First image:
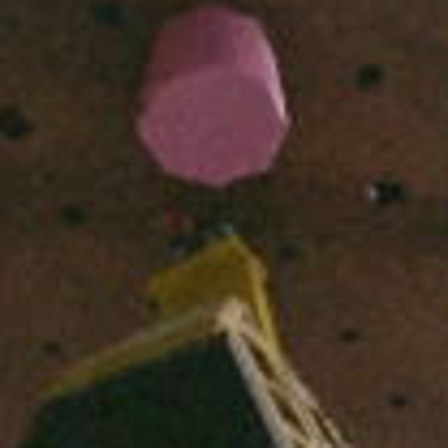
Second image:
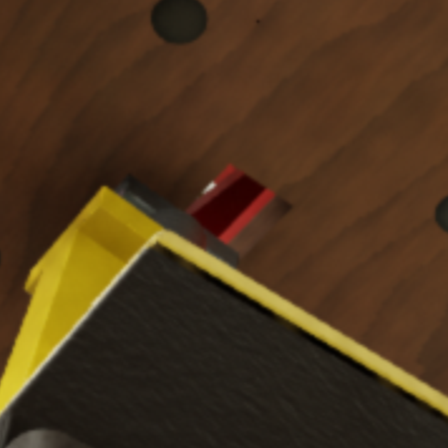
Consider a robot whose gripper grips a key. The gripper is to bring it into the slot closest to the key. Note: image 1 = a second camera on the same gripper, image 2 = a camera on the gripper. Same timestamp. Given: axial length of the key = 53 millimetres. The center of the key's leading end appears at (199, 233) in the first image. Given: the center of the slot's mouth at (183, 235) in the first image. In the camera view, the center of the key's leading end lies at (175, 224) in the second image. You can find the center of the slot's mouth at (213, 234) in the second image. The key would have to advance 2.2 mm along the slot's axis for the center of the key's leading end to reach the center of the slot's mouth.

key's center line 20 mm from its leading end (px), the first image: (208, 290)
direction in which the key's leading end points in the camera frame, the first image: [-0.14, -0.58, 0.80]
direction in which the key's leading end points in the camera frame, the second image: [0.16, -0.57, 0.80]
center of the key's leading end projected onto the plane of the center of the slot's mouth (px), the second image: (176, 213)
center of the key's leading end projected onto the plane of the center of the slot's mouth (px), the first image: (200, 227)
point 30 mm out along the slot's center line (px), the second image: (204, 407)
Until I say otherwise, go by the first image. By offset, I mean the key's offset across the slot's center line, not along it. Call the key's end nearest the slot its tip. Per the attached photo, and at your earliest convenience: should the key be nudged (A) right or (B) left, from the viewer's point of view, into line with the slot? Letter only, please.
B
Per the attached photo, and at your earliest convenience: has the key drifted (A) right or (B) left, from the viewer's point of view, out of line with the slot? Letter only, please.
A
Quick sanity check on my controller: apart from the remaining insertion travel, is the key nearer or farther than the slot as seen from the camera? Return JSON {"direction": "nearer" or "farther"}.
{"direction": "nearer"}
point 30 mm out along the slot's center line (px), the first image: (176, 328)
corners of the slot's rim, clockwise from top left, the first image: (149, 219), (179, 206), (216, 250), (187, 262)
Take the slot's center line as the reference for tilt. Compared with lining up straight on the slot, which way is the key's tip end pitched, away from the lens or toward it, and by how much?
Away from the lens, 3°
